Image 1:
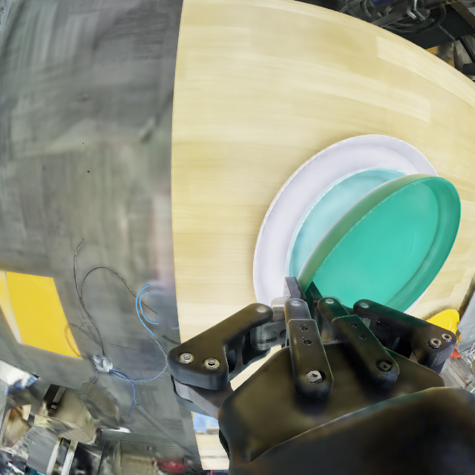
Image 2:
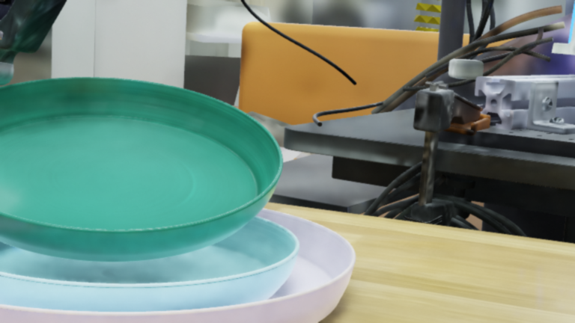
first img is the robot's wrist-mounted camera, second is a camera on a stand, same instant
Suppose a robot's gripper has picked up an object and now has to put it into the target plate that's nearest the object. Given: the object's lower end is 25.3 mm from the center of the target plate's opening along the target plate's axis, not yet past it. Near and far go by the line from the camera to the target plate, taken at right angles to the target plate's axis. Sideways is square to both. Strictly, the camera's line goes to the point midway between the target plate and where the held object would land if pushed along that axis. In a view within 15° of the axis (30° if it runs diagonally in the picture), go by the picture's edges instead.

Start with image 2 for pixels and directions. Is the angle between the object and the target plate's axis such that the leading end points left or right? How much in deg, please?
left, 1 degree

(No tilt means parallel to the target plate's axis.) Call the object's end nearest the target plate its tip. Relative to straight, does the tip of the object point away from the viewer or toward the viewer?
away

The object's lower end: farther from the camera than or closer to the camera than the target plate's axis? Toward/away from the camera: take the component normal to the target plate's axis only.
farther

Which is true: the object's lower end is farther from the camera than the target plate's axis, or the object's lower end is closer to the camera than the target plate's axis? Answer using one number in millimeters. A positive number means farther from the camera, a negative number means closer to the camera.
+16.4
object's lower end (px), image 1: (376, 264)
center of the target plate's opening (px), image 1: (373, 260)
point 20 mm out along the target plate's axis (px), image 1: (384, 270)
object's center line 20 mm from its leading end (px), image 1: (390, 279)
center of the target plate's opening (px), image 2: (124, 234)
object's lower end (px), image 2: (108, 181)
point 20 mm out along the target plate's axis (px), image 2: (125, 197)
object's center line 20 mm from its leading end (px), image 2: (109, 147)
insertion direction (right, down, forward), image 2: [-0.06, 0.99, 0.15]
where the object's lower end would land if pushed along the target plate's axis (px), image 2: (106, 226)
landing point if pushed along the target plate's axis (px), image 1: (362, 252)

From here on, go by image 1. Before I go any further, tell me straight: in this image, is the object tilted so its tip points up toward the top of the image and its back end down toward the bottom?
Yes

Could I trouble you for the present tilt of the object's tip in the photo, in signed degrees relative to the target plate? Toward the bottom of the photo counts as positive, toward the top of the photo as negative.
-7°
